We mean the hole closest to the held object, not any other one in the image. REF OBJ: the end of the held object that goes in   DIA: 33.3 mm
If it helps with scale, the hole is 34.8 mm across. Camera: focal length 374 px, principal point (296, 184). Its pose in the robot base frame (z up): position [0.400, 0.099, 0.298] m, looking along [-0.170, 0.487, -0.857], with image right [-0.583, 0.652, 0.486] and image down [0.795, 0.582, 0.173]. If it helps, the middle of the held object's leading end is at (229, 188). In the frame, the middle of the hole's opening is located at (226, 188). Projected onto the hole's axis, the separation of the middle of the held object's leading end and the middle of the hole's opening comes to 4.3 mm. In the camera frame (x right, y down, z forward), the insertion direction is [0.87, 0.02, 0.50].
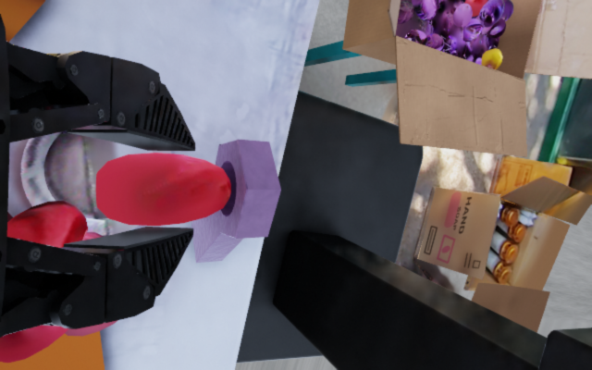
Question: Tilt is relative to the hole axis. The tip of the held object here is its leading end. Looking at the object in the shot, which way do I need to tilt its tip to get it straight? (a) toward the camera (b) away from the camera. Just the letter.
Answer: b
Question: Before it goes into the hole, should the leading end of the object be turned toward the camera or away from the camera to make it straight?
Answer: away
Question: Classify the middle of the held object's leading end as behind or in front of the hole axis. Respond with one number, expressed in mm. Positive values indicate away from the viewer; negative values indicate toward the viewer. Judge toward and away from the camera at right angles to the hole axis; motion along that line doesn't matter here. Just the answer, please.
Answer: -18
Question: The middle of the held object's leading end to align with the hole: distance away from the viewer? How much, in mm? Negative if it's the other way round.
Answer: 18
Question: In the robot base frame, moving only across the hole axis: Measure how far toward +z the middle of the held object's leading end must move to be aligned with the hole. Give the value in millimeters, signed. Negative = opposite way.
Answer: -18
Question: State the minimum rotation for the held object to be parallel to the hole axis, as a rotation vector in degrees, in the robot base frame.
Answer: [-4, -3, -2]
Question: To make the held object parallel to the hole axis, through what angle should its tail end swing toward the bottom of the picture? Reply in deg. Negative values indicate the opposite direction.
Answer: -1
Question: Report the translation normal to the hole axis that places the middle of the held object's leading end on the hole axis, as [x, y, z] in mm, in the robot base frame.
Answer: [2.6, 1.9, -17.5]
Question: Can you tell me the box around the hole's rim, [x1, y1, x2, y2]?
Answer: [217, 160, 236, 216]
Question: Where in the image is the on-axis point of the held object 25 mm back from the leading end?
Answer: (184, 188)
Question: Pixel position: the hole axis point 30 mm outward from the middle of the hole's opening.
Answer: (176, 187)
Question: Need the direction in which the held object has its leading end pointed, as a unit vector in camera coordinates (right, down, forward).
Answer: [0.91, 0.00, 0.41]
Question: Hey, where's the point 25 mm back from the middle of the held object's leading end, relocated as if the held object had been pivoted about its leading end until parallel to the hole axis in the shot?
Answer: (185, 187)
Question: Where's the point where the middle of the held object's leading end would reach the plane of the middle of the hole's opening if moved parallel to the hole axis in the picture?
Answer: (236, 188)
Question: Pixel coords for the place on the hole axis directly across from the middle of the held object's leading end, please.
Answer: (219, 188)
